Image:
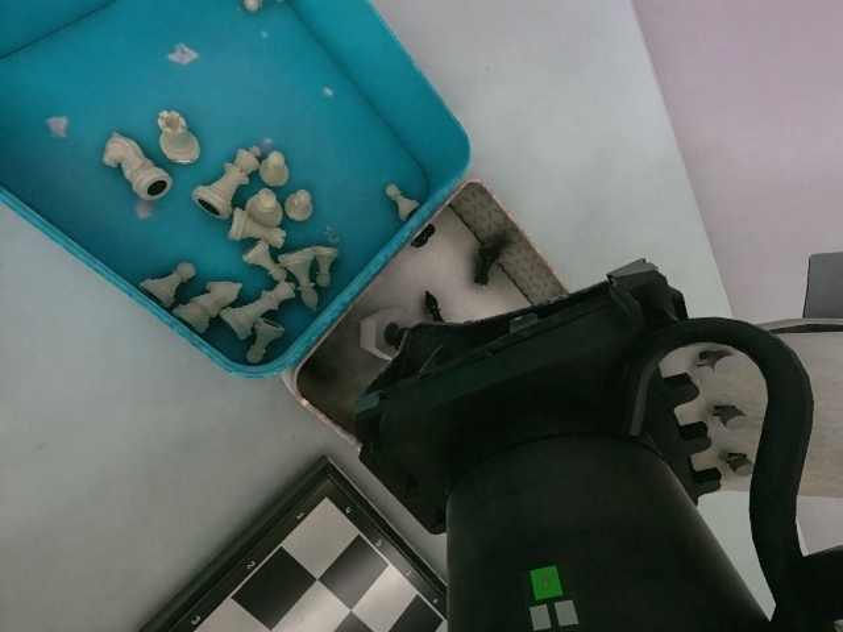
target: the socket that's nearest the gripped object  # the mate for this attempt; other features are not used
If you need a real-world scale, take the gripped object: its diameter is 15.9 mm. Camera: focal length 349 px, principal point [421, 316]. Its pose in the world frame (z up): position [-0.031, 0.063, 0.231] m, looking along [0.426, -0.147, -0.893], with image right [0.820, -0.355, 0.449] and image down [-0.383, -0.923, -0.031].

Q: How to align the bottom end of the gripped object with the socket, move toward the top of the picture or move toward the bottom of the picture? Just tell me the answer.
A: up

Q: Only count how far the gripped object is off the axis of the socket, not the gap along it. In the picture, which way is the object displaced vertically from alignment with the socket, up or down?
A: Down

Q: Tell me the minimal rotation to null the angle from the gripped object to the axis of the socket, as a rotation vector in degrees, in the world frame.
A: [-1, -3, 0]

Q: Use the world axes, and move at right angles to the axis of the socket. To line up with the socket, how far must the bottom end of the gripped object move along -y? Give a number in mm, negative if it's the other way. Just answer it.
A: -4.9

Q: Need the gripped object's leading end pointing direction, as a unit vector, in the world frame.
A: [-0.06, 0.02, -1.00]

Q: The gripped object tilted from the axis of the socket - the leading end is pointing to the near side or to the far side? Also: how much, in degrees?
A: Unclear from this view: somewhere between 15° to the near side and 15° to the far side. A closer look or another angle would help.

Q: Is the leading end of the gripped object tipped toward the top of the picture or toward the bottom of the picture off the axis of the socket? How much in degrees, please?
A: Hard to tell from this view: probably between 16° up and 15° down. I'd look again from closer, or from another side.

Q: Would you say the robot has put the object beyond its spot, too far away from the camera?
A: Yes

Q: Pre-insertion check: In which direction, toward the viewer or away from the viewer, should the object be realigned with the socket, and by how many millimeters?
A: Toward the viewer, 4.6 mm
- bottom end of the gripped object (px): [404, 340]
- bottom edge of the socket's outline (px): [396, 348]
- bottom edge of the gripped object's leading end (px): [403, 353]
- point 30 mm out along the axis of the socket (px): [419, 335]
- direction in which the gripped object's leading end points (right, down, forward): [-0.50, 0.04, 0.86]
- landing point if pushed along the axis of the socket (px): [403, 340]
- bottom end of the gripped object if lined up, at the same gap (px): [397, 334]
